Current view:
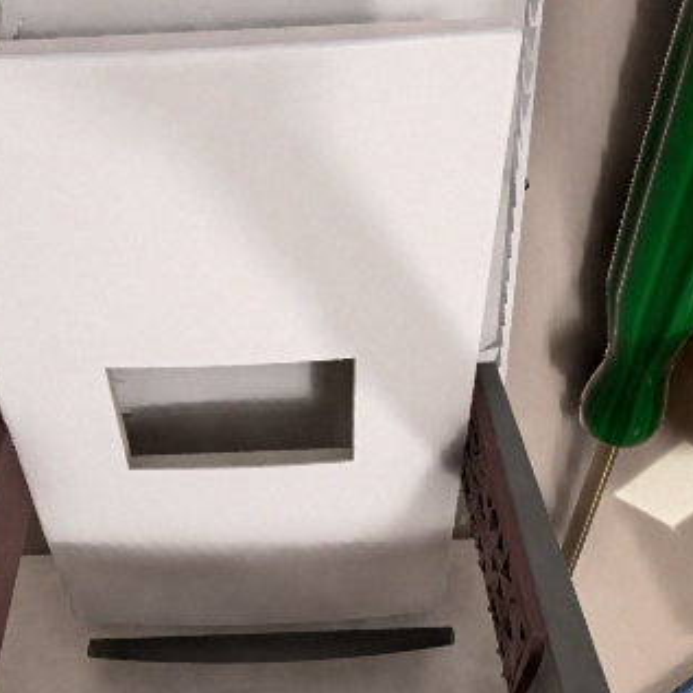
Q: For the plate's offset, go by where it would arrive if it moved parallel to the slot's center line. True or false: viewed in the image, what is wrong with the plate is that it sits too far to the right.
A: False
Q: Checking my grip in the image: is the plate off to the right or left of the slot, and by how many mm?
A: Left, 2.0 mm
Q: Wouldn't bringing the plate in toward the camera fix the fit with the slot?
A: Yes
